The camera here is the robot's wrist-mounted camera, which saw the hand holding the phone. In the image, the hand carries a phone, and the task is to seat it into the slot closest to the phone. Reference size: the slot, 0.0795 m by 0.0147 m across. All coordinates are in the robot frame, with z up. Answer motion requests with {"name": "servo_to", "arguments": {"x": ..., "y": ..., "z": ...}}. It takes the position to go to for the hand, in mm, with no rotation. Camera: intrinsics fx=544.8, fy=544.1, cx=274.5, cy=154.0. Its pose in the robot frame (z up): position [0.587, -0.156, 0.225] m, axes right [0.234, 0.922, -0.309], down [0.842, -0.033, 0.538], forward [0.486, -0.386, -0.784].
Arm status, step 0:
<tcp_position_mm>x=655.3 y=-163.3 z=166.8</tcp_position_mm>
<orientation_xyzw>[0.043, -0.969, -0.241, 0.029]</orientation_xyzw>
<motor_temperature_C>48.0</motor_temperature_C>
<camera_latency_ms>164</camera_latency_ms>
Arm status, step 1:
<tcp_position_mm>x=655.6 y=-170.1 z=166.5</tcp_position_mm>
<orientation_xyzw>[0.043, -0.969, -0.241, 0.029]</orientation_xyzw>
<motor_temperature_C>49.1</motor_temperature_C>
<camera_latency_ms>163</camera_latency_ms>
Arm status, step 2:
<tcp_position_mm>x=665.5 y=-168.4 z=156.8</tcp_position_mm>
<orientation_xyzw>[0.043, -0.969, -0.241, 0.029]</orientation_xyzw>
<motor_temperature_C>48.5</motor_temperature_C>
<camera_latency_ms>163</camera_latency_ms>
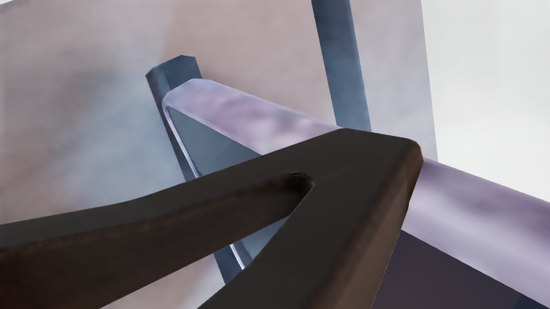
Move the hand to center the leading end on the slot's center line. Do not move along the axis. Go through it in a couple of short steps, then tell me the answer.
Now at x=665.5 y=-168.4 z=156.8
Move by x=-2.4 y=-0.5 z=0.8
x: 665.5 - 2.4 = 663.1
y: -168.4 - 0.5 = -168.9
z: 156.8 + 0.8 = 157.6
=> {"name": "servo_to", "arguments": {"x": 663.1, "y": -168.9, "z": 157.6}}
